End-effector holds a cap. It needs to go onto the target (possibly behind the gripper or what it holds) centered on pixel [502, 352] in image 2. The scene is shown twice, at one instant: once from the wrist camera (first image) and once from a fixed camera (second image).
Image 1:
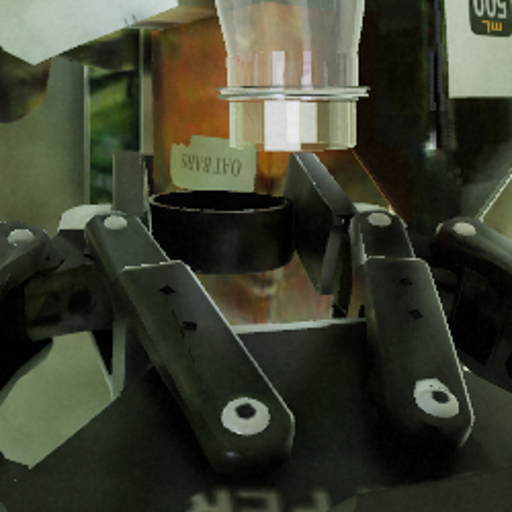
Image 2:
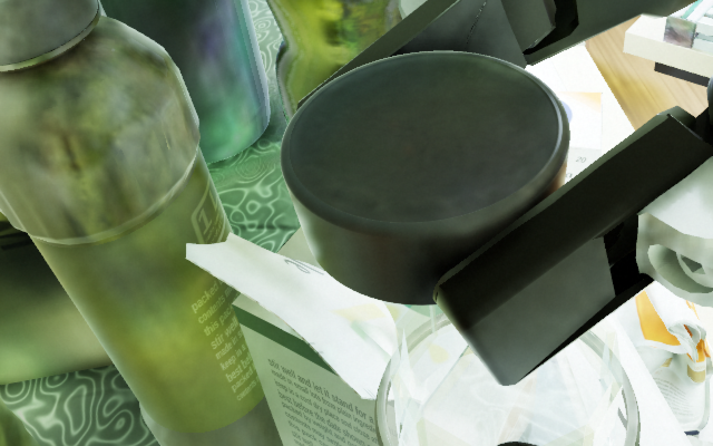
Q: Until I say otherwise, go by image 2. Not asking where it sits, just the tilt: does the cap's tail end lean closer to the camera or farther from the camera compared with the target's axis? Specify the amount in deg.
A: 0°
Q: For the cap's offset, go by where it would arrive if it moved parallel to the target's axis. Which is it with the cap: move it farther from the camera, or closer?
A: Move it closer to the camera, 17.3 mm.
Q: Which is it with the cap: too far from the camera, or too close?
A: Too far from the camera, 17.3 mm.
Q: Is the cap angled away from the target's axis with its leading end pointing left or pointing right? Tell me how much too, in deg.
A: Right, 1°
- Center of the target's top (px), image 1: (293, 146)
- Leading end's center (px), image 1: (219, 198)
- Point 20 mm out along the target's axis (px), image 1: (291, 222)
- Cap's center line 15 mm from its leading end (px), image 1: (218, 255)
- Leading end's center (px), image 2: (429, 208)
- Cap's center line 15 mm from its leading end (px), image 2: (420, 130)
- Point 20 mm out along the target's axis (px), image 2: (501, 260)
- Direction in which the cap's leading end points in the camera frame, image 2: [0.15, 0.69, 0.70]
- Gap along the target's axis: 13.2 mm
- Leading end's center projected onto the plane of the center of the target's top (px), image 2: (435, 265)
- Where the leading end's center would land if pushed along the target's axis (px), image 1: (220, 147)
